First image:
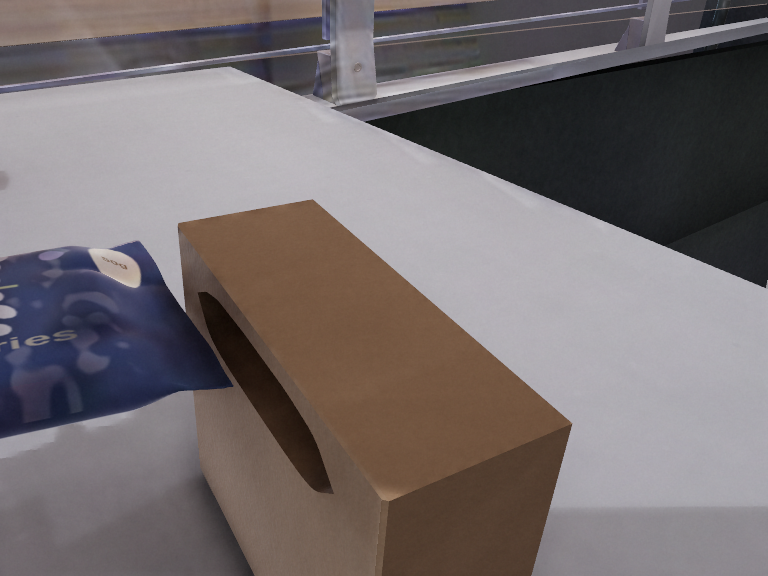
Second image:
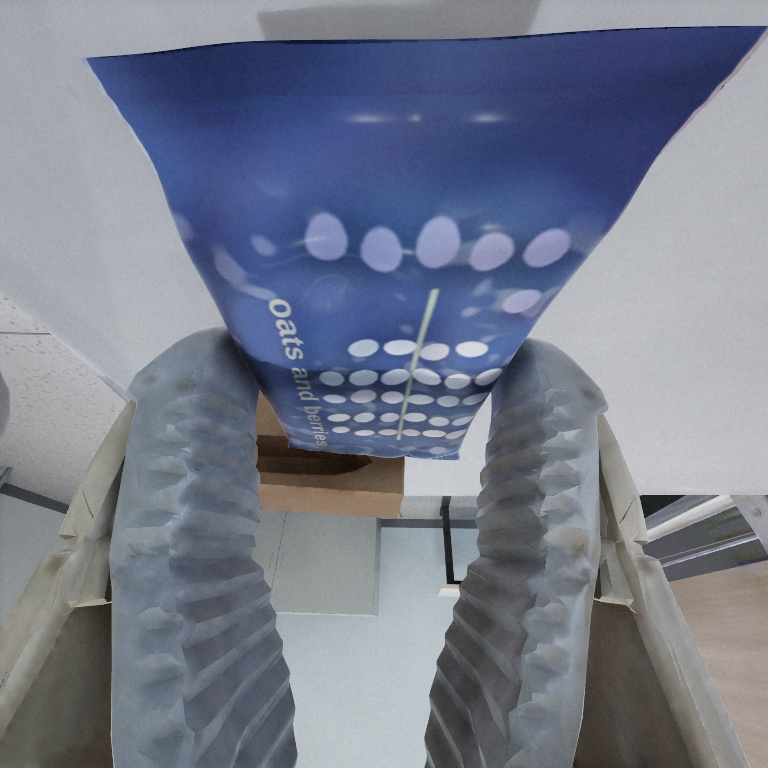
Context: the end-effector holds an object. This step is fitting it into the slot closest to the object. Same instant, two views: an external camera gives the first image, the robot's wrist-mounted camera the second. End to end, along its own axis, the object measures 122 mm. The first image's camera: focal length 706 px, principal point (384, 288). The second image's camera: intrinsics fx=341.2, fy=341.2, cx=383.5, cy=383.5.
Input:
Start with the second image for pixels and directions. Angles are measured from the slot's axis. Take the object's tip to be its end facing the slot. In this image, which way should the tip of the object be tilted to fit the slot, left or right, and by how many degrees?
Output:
Left, 2 degrees
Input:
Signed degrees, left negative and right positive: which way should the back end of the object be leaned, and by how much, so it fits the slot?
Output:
+2°
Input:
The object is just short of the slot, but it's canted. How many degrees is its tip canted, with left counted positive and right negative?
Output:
-2°
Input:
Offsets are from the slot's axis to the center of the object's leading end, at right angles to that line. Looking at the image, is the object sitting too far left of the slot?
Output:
No
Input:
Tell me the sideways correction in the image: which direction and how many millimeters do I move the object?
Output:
Left, 33 mm
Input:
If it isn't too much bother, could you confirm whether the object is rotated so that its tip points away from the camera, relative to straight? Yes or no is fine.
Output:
Yes
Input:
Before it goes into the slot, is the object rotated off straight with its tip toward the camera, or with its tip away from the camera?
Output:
It's rotated with its tip away from the camera.
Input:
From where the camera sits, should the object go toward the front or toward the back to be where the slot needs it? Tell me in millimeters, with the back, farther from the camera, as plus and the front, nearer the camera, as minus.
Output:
+9 mm
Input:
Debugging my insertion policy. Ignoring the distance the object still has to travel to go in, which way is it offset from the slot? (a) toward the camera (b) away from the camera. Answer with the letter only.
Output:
a
